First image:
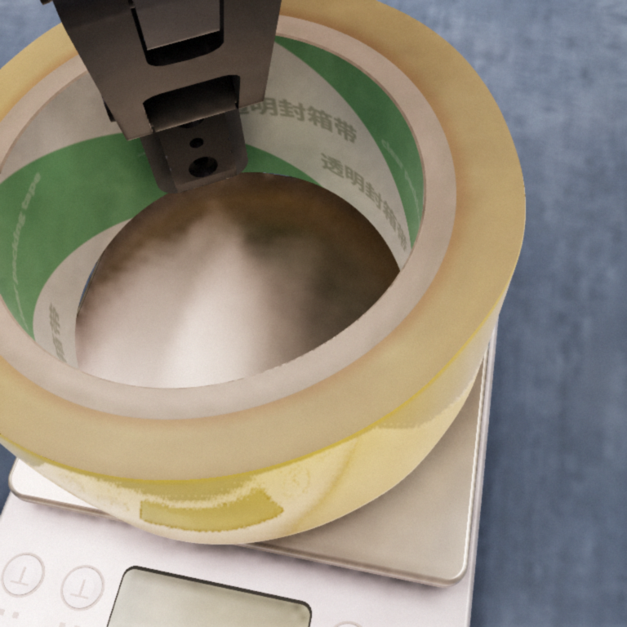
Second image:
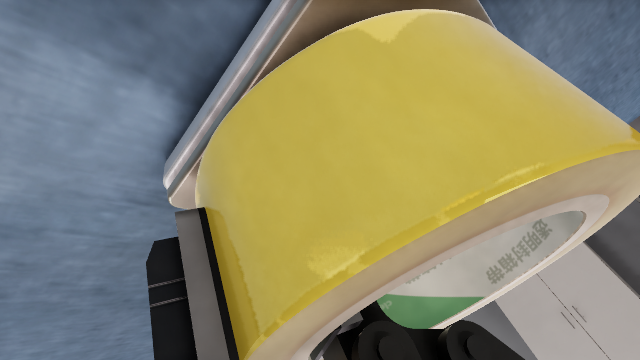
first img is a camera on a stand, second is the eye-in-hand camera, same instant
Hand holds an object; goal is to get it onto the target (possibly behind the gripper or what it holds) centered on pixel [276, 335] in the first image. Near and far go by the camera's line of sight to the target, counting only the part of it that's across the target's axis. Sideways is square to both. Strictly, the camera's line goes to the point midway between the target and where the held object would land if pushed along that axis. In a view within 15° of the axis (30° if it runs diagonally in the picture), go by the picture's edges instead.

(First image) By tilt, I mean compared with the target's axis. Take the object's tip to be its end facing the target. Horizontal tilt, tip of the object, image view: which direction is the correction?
Left
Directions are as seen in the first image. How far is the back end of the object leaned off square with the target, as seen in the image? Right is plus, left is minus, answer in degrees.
-2°
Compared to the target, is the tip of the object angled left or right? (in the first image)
Right.
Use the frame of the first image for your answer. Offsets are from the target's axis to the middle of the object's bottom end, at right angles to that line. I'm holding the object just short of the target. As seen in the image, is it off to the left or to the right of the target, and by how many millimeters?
To the left, 6.3 mm
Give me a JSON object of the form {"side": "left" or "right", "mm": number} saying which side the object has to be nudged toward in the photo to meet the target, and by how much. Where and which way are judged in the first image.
{"side": "right", "mm": 6.3}
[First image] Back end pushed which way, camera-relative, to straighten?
Away from the camera.
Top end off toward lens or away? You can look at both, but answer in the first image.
toward
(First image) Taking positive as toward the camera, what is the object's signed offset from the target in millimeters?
-4.0 mm
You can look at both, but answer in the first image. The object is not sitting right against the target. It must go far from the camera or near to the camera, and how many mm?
Near to the camera, by 4.0 mm.
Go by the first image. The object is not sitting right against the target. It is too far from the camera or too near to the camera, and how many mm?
Too far from the camera, by 4.0 mm.
